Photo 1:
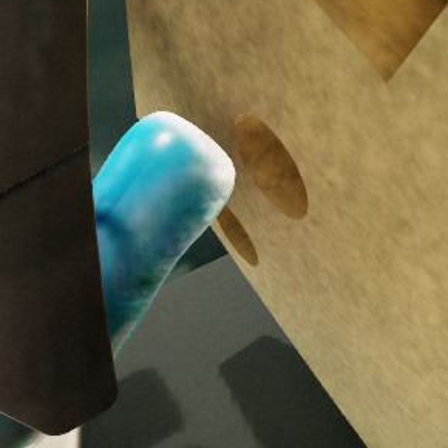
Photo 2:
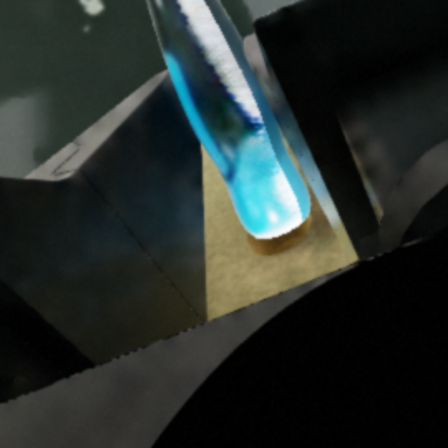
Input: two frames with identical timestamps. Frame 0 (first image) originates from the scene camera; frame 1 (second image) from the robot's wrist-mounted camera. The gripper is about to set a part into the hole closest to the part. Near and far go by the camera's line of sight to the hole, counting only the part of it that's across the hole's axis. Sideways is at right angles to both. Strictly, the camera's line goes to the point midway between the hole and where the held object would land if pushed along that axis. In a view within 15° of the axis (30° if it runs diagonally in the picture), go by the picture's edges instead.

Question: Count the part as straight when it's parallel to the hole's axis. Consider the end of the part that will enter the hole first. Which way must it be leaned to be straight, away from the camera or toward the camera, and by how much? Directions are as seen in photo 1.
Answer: Away from the camera, 8°
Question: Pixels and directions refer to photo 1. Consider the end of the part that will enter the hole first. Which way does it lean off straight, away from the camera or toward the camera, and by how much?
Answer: Toward the camera, 8°
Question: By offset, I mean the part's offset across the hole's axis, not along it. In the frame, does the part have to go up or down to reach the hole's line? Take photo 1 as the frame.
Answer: It has to go down in the frame.
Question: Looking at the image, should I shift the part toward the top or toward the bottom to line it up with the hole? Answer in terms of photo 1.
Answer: Shift it toward the bottom of the image.
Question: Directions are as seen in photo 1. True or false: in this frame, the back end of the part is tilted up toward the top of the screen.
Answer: False
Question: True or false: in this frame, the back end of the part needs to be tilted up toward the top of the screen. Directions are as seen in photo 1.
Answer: True
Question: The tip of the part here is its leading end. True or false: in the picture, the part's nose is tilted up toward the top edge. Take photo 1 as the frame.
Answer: True
